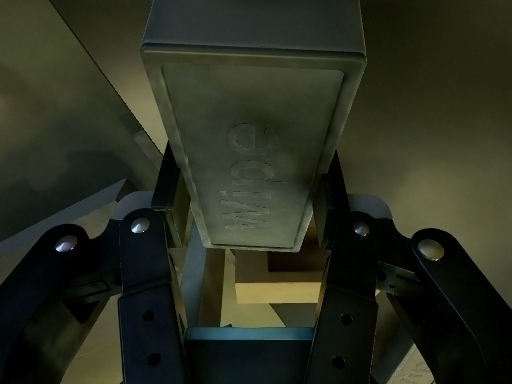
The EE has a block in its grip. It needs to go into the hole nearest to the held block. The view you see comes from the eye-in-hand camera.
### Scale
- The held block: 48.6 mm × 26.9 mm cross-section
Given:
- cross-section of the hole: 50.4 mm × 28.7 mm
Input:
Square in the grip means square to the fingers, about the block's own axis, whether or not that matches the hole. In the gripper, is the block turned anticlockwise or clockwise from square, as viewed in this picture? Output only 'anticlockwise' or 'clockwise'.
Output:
clockwise
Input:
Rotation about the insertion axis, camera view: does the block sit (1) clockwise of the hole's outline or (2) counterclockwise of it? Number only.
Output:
1
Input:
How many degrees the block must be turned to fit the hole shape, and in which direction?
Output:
3° counterclockwise
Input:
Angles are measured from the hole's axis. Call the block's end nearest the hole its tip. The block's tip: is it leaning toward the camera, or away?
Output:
away
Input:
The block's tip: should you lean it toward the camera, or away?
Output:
toward
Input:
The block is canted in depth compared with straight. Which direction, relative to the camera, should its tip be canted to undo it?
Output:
Toward the camera
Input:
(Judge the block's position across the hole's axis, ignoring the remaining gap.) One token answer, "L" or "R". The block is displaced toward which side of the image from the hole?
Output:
L
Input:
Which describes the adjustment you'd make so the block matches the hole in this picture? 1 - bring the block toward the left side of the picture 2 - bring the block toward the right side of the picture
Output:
2
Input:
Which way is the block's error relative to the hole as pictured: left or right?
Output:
Left
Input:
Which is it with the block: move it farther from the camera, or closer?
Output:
Move it farther from the camera, 7 mm.
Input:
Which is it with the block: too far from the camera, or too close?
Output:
Too close to the camera, 7 mm.
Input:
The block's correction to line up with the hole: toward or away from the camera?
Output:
Away
